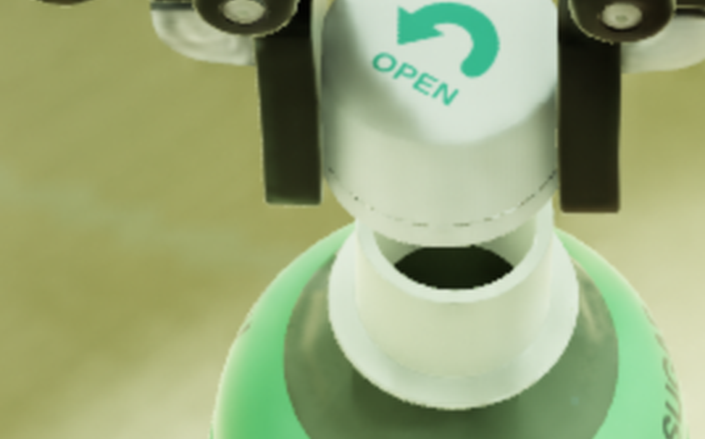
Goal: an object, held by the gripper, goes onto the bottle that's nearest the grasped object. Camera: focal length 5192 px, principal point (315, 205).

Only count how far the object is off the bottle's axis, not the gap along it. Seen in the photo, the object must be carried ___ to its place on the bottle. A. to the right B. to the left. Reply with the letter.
A

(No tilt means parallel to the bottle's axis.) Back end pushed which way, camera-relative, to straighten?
Toward the camera.

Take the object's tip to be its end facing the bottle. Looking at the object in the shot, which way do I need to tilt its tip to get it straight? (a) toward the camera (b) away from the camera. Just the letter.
b

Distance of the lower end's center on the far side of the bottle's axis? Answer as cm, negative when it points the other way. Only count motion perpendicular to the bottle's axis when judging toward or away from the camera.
-0.61

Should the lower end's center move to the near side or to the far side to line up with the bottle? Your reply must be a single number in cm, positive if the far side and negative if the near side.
0.61
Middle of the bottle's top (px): (454, 217)
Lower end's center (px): (444, 143)
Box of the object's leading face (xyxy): [318, 41, 570, 247]
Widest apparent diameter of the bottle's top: 198 px
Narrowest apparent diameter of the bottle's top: 171 px
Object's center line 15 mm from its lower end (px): (442, 71)
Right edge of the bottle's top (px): (554, 218)
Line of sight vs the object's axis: 35°
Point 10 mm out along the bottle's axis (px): (454, 176)
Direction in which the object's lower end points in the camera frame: [0.04, 0.56, 0.83]
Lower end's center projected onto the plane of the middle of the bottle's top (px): (442, 258)
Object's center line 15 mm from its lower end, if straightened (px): (445, 78)
